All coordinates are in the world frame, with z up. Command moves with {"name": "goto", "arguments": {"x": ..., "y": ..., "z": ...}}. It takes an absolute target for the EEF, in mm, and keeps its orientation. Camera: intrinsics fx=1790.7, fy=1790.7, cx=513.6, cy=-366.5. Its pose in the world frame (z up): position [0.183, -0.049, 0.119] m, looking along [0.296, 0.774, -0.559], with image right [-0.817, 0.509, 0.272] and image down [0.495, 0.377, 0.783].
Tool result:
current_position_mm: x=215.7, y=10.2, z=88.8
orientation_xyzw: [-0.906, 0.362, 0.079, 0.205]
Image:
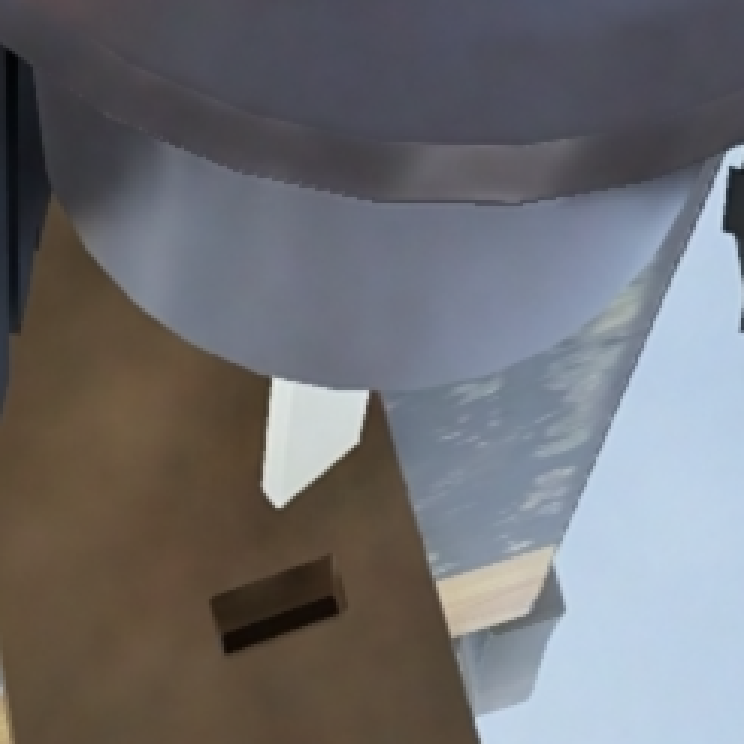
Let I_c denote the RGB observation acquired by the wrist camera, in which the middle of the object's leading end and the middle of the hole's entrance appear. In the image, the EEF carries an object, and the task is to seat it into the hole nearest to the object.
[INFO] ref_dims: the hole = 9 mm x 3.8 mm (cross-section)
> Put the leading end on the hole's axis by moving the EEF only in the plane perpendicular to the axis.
{"name": "goto", "arguments": {"x": 218.8, "y": 7.9, "z": 96.2}}
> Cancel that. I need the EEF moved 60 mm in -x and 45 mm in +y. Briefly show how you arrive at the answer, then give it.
Now at x=215.7, y=10.2, z=88.8
Move by x=-60.0, y=45.0, z=0.0
x: 215.7 - 60.0 = 155.7
y: 10.2 + 45.0 = 55.2
z: 88.8 + 0.0 = 88.8
Answer: {"name": "goto", "arguments": {"x": 155.7, "y": 55.2, "z": 88.8}}
